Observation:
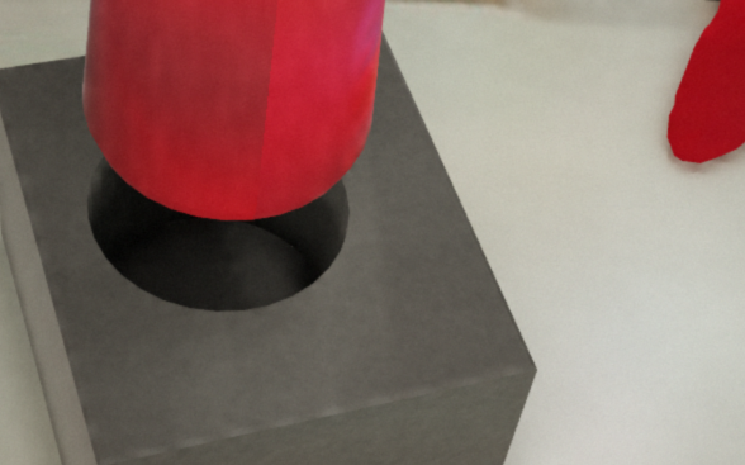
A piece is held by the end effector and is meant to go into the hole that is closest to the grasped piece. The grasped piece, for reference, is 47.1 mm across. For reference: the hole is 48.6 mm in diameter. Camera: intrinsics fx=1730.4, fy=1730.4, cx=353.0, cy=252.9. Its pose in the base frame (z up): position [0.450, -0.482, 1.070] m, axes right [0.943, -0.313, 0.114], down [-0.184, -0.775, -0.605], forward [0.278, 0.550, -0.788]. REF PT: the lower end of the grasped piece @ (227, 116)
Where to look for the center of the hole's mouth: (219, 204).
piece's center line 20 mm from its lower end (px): (235, 29)
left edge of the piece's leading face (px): (88, 102)
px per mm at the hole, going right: 5.4
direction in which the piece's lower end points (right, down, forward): [-0.12, 0.61, 0.78]
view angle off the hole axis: 39°
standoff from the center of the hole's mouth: 38 mm
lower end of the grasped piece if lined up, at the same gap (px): (231, 63)
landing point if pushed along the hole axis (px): (215, 255)
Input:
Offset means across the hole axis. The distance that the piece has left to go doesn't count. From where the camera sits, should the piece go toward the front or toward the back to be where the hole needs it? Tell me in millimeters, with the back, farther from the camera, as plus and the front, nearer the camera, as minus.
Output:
+12 mm
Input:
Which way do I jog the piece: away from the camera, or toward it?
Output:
away
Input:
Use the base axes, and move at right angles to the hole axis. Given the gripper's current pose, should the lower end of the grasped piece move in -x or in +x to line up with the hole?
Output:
+x
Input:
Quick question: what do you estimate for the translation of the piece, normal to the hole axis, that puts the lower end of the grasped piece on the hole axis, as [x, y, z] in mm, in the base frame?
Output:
[3.9, 11.3, 0.0]
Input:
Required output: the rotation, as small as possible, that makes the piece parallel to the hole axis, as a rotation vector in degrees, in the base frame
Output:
[0, -1, 0]
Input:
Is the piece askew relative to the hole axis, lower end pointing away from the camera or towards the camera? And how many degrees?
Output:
towards, 1°
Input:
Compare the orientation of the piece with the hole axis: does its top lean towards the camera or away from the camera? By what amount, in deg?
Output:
away, 1°
